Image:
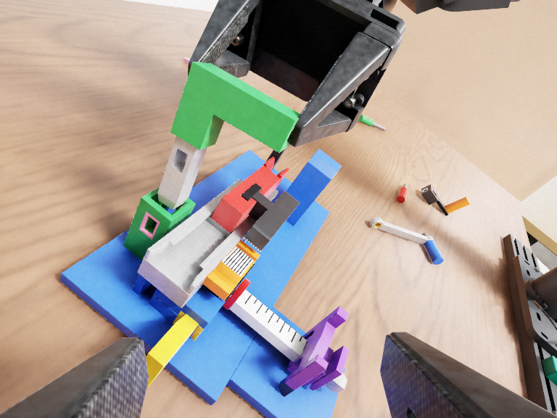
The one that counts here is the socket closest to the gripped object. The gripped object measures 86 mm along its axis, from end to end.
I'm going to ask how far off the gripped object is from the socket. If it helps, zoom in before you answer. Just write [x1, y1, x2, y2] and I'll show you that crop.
[110, 130, 230, 250]
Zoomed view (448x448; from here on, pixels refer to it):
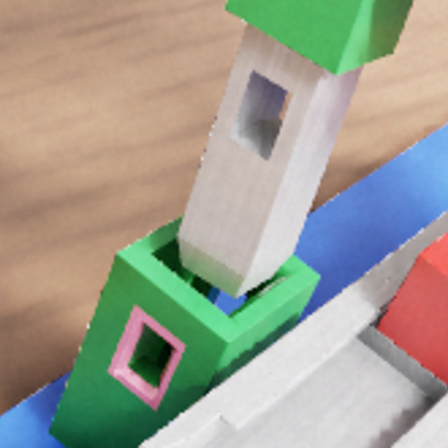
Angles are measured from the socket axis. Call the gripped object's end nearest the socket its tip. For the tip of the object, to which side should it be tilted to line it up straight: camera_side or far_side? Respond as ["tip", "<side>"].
["tip", "far_side"]
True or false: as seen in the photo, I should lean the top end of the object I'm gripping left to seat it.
False
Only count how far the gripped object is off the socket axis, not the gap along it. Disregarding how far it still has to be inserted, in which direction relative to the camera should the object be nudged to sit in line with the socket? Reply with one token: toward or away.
away
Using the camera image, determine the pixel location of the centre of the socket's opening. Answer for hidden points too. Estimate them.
x=223, y=264
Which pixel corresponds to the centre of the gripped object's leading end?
x=226, y=272
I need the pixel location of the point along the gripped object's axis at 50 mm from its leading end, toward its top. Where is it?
x=319, y=9
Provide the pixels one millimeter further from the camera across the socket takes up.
4.0
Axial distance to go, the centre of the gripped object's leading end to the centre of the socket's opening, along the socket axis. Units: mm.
1.8 mm
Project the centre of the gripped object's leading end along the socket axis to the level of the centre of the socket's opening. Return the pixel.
x=223, y=279
